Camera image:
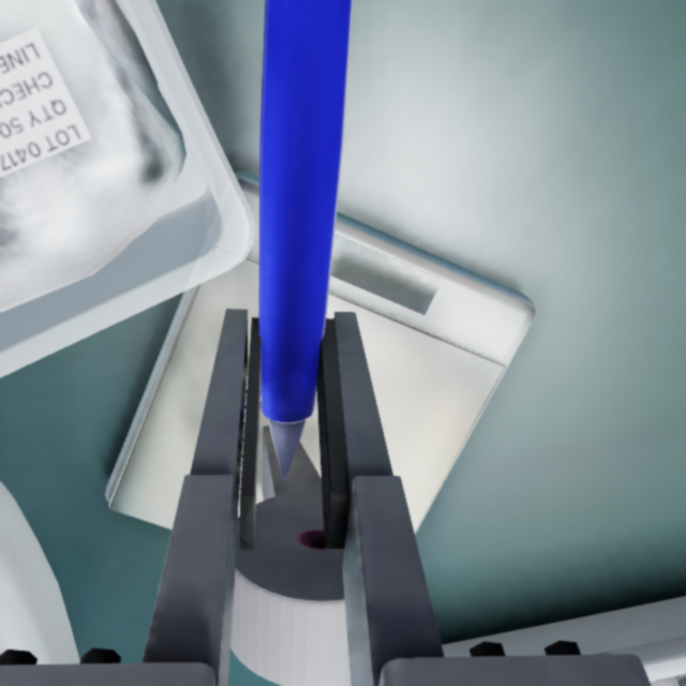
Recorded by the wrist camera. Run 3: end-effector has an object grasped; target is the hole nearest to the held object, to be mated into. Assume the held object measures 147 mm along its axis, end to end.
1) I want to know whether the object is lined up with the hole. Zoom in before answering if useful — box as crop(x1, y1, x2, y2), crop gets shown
crop(130, 350, 440, 660)
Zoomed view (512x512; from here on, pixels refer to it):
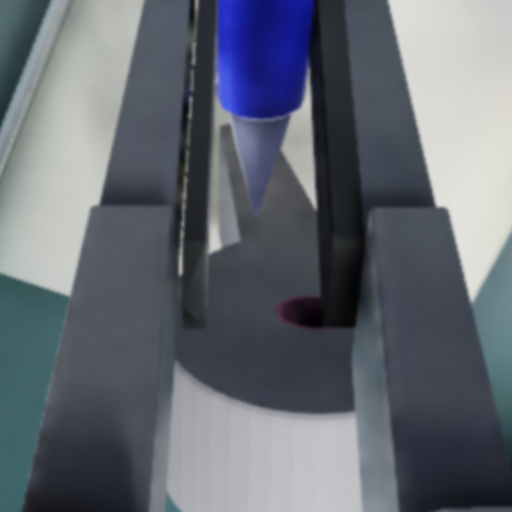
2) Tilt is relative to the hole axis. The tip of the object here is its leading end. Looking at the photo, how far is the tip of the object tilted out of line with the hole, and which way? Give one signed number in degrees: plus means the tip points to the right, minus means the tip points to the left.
-2°
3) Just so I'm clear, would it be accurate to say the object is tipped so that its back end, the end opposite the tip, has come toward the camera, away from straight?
Yes
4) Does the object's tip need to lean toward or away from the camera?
It needs to lean toward the camera.
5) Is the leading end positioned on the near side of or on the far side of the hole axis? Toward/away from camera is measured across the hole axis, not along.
near side
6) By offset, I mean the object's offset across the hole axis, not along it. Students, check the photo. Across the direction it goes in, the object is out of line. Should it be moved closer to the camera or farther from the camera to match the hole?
Farther
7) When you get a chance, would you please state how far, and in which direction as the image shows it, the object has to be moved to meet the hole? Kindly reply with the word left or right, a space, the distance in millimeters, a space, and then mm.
right 9 mm
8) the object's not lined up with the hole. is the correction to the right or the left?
to the right
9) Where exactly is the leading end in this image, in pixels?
(255, 214)
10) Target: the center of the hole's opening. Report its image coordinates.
(314, 312)
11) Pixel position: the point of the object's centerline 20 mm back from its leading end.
(259, 128)
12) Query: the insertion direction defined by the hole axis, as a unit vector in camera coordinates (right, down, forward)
[-0.05, 0.94, 0.33]
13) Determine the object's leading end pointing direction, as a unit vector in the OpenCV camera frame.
[-0.09, 0.68, 0.72]
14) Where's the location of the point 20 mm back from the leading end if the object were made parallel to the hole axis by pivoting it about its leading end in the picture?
(258, 83)
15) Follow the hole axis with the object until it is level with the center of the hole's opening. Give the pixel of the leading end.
(252, 340)
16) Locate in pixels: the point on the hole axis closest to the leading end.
(319, 190)
